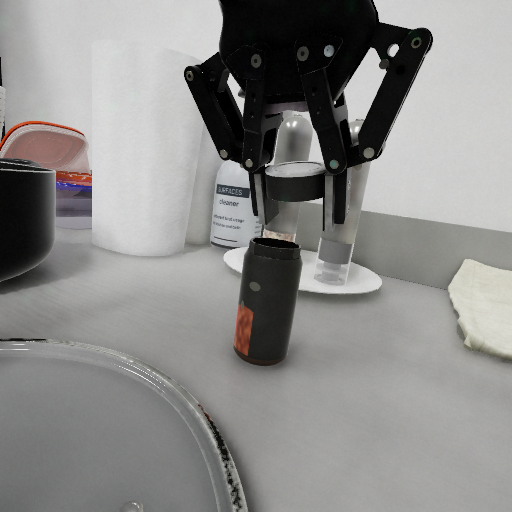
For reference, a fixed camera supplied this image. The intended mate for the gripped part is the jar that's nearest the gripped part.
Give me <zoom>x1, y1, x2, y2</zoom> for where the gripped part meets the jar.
<zoom>220, 140, 360, 280</zoom>
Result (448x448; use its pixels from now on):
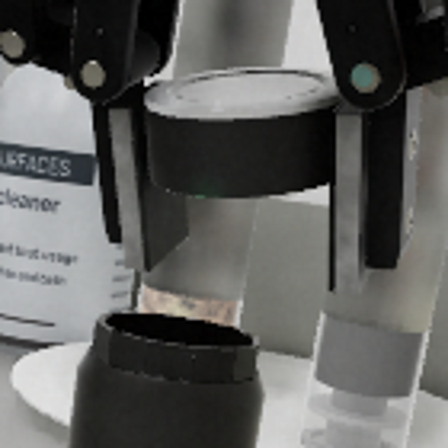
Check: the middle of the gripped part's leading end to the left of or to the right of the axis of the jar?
Right
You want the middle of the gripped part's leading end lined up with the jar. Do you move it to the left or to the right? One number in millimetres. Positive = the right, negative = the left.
-10
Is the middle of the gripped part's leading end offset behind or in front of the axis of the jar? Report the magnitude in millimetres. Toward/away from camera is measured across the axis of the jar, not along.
Can't tell exactly from this view: probably between 3 mm in front and 13 mm behind. I'd look again from closer, or from another side.
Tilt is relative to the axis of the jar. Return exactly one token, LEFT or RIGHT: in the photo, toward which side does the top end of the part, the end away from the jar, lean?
LEFT
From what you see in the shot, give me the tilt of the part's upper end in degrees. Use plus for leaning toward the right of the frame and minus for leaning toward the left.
-10.4°
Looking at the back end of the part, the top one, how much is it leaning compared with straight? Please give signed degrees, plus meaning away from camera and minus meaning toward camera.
-14.3°
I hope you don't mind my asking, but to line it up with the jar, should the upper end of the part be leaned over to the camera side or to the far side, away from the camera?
Far side
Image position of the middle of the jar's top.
[178, 329]
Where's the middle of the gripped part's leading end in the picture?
[249, 169]
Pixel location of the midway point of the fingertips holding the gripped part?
[253, 274]
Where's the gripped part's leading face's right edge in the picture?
[352, 164]
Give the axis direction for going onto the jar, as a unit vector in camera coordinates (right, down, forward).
[-0.13, 0.97, 0.23]
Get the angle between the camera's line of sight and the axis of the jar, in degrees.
79.7
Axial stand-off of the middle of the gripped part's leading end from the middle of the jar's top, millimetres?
35 mm
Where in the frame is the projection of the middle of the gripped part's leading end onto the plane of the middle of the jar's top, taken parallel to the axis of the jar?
[223, 334]
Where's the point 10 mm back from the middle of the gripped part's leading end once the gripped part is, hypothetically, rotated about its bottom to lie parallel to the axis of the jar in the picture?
[257, 119]
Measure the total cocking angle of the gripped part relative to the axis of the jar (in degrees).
17.7
